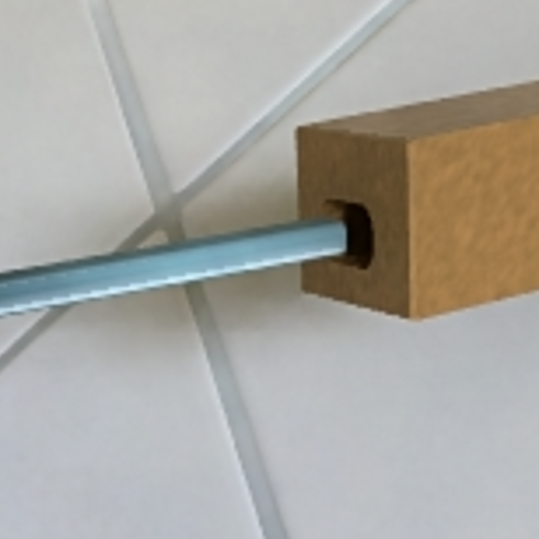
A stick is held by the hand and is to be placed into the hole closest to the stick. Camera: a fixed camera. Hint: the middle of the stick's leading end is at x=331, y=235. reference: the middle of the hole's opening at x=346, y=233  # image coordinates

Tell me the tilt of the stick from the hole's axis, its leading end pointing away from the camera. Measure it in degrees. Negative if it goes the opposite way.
-3.0
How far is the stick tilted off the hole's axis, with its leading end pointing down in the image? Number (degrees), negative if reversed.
2.0
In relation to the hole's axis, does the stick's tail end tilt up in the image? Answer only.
Yes
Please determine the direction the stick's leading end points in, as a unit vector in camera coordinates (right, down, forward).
[0.92, -0.22, 0.33]
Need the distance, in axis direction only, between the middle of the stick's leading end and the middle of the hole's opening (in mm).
1.4 mm
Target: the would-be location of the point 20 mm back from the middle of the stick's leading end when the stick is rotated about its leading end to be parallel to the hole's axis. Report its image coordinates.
x=108, y=284
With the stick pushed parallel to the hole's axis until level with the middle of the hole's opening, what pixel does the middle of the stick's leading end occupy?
x=346, y=232
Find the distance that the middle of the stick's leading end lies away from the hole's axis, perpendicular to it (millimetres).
0.1 mm
